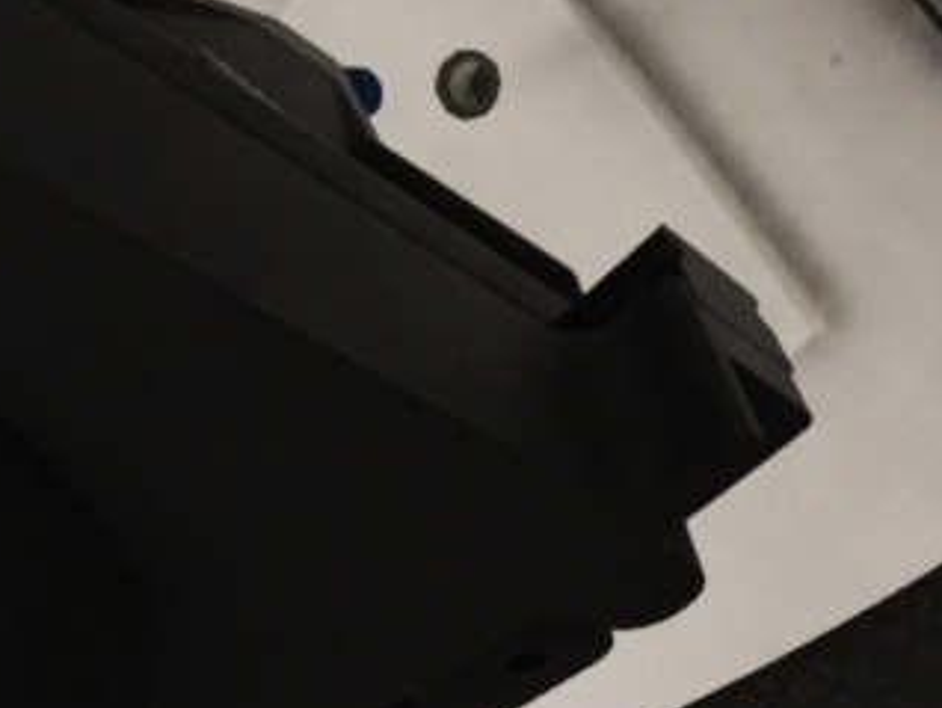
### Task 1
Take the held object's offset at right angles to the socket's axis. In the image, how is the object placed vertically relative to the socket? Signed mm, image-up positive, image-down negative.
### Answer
-1.6 mm
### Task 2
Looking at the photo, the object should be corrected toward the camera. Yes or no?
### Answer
Yes
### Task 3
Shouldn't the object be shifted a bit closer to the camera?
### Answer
Yes
